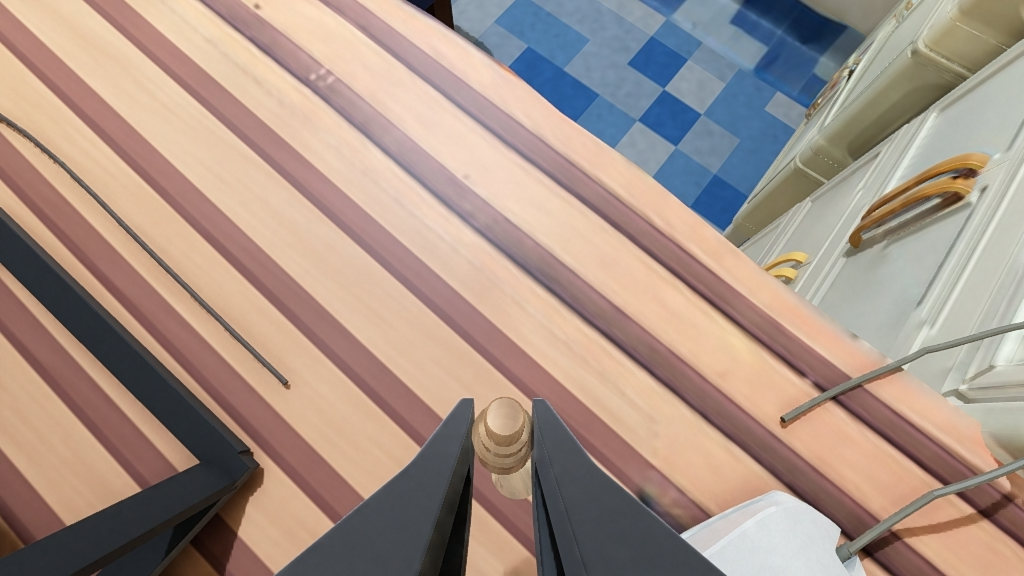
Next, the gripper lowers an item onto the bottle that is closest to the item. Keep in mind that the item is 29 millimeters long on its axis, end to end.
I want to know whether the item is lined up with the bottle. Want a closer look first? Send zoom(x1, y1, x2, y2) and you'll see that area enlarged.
zoom(390, 350, 580, 540)
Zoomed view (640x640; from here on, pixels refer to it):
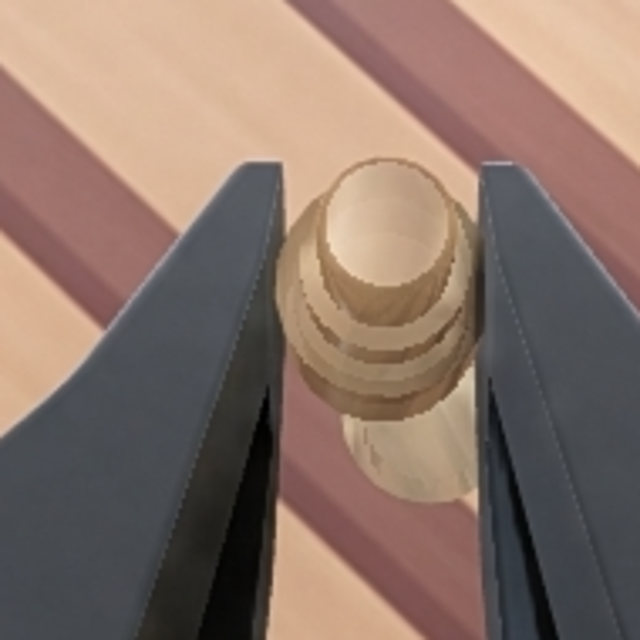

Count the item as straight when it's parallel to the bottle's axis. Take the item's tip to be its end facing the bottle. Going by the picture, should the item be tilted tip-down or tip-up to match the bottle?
tip-up

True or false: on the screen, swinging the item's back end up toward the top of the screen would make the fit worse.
True

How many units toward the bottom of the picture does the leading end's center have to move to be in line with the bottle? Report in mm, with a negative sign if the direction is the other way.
8

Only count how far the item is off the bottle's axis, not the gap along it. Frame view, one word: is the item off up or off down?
up

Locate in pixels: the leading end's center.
(382, 317)

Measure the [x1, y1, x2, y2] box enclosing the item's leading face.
[285, 219, 480, 421]

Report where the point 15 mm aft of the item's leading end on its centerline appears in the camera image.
(384, 274)

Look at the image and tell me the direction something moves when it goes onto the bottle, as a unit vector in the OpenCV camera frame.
[-0.03, 0.25, 0.97]

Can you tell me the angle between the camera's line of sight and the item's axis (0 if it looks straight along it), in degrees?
10 degrees

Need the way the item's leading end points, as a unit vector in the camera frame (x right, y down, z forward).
[-0.02, 0.47, 0.88]

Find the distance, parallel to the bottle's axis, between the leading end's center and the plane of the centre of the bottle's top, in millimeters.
Hard to tell from nearly end-on: probably 0 to 14 mm. A look from the side would help.

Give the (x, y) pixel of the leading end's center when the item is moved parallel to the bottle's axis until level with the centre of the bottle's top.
(381, 311)
